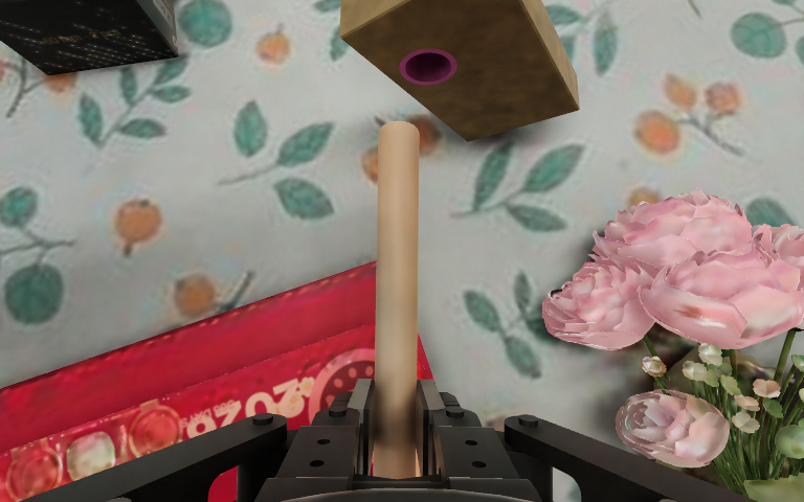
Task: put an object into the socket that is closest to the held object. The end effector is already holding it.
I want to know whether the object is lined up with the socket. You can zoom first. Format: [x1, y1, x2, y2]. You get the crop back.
[240, 0, 530, 290]
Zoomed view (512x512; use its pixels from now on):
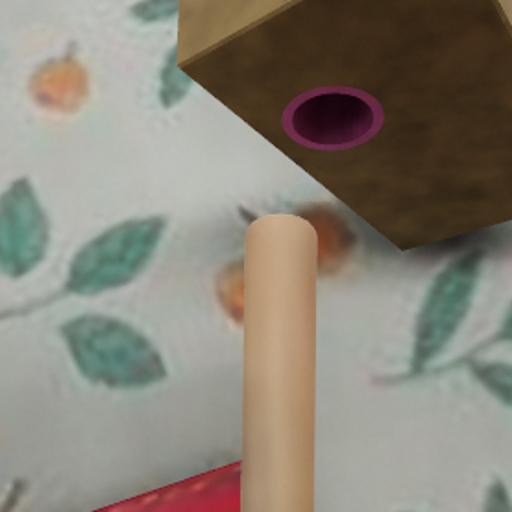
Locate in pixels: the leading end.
(281, 218)
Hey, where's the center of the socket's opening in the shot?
(332, 120)
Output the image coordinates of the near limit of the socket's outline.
(334, 93)
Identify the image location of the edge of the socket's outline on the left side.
(291, 121)
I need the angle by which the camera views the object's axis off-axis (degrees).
69
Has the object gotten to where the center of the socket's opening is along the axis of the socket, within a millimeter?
No
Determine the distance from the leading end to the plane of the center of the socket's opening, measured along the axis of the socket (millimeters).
31
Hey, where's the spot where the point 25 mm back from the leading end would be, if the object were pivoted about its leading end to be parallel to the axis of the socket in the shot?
(280, 329)
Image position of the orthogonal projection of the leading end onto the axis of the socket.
(333, 241)
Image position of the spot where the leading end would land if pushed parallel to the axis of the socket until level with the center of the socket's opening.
(282, 90)
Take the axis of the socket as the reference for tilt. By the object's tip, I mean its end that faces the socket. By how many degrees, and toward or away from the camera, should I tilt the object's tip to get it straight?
7 degrees, away from the camera.
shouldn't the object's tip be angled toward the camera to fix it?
no
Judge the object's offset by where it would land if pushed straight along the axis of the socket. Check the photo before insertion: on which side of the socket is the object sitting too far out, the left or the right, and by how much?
The left, 12 mm
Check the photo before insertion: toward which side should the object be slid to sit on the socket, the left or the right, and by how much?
The right, 12 mm
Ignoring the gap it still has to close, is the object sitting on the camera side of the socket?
Yes
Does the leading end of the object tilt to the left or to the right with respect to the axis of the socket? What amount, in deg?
1° right
